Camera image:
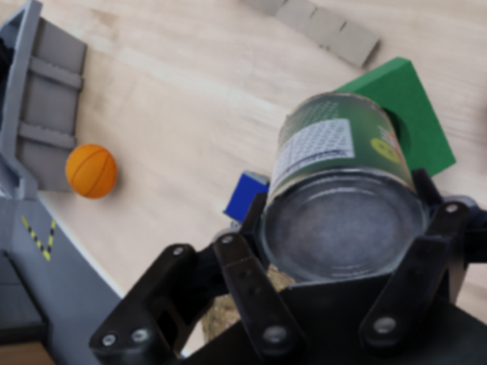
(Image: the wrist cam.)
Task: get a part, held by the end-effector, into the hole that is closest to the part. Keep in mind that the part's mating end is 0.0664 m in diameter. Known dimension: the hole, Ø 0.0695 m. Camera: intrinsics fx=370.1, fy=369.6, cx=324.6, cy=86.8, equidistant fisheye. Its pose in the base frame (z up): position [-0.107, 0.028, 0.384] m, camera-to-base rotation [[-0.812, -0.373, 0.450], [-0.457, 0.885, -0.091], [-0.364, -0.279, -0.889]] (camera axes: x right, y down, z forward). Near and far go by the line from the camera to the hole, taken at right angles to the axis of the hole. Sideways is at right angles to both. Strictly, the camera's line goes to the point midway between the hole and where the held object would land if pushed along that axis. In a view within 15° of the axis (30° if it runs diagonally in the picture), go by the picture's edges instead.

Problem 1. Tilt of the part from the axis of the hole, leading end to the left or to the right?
right
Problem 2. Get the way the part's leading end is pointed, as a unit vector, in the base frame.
[0.56, -0.39, -0.73]
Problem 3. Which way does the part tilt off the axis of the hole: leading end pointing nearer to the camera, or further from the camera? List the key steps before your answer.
If it were straight, the part would be seen about 19° from end-on
It's seen about 30° from end-on
Its back end leans 30 - 19 = 11° further from the camera, so its leading end points nearer to the camera
Answer: nearer
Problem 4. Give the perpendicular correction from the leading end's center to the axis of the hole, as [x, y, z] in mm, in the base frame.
[-35.6, 9.5, -26.2]
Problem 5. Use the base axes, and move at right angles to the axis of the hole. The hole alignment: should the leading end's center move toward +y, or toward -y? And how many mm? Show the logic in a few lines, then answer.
Move to the right ≈ 19.1 mm, along [-0.59, -0.78, -0.21]
Move further from the camera ≈ 40.9 mm, along [-0.59, 0.60, -0.54]
y: 19.1 × -0.78 + 40.9 × 0.6 = 9.6 mm
Answer: 9.6 mm +y
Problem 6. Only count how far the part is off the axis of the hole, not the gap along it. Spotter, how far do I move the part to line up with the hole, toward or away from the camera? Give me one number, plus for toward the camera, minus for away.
-40.9 mm
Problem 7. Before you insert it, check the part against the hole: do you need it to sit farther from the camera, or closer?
Farther
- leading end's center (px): x=337, y=145
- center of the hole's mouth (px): x=369, y=147
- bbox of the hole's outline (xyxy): [327, 106, 410, 186]
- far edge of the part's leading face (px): x=359, y=188
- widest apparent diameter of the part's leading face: 117 px
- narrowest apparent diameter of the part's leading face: 101 px
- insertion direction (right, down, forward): [-0.06, -0.15, 0.99]
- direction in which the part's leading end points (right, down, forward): [-0.01, -0.35, 0.94]
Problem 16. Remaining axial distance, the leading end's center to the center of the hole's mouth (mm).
Hard to tell from this far: roughly 78 to 109 mm. A closer look would help.
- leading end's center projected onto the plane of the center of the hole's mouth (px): x=327, y=113
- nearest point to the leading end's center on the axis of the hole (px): x=393, y=190
